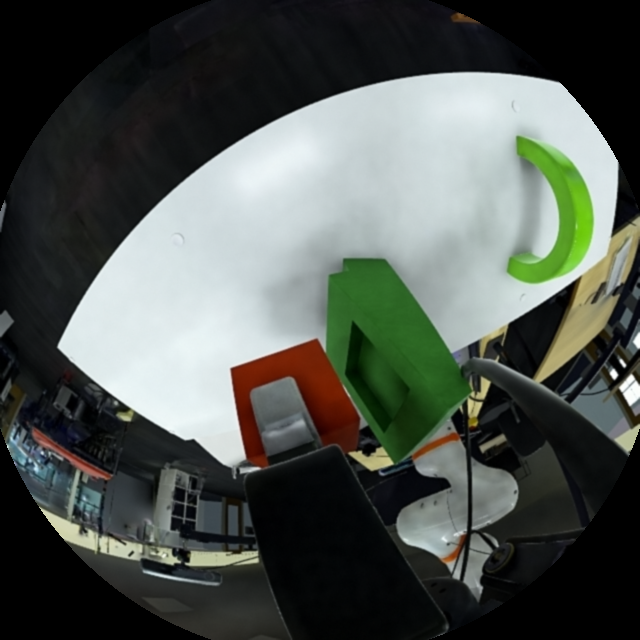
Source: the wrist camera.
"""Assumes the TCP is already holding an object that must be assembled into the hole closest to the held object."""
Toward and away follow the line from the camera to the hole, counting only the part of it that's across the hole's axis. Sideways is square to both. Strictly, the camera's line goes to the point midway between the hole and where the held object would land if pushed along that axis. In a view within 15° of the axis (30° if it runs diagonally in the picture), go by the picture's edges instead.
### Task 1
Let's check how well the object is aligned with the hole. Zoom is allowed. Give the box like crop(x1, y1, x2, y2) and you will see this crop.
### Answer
crop(290, 260, 530, 500)
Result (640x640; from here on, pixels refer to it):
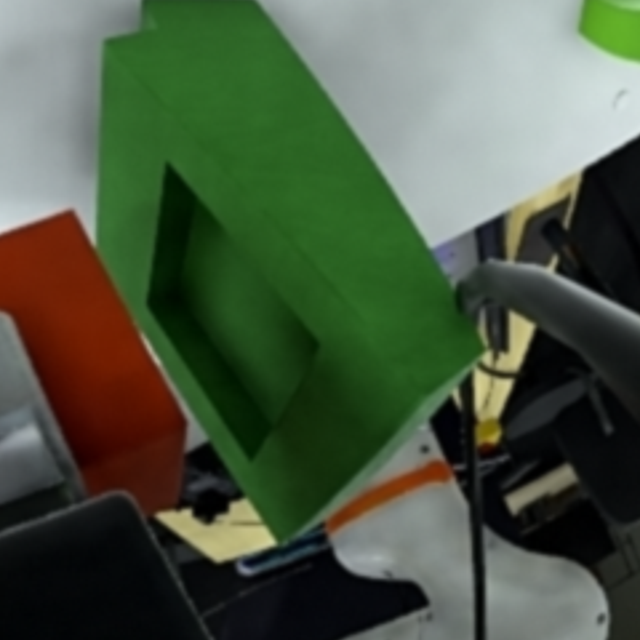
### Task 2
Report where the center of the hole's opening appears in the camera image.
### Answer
(213, 320)
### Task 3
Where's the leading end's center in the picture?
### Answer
(130, 367)
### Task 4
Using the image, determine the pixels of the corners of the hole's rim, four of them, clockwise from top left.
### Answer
(166, 158), (320, 344), (251, 463), (145, 304)
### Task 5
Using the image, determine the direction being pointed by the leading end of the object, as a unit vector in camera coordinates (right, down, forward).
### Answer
[0.93, -0.31, 0.20]
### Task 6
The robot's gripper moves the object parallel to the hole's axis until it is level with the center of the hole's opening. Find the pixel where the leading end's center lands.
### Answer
(218, 330)
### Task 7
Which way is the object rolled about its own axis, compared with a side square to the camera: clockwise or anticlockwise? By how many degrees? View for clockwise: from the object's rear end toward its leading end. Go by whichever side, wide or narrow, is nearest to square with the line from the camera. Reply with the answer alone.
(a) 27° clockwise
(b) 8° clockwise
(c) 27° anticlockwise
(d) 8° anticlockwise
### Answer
c
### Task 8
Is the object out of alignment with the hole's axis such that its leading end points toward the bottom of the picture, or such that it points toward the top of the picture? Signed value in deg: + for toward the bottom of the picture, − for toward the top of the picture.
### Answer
0
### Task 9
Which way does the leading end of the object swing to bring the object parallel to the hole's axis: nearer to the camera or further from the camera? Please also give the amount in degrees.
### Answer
further, 8°
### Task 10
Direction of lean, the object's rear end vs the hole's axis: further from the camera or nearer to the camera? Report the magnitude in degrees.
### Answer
further, 8°
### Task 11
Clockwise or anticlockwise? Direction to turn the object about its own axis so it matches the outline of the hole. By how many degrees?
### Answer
0°
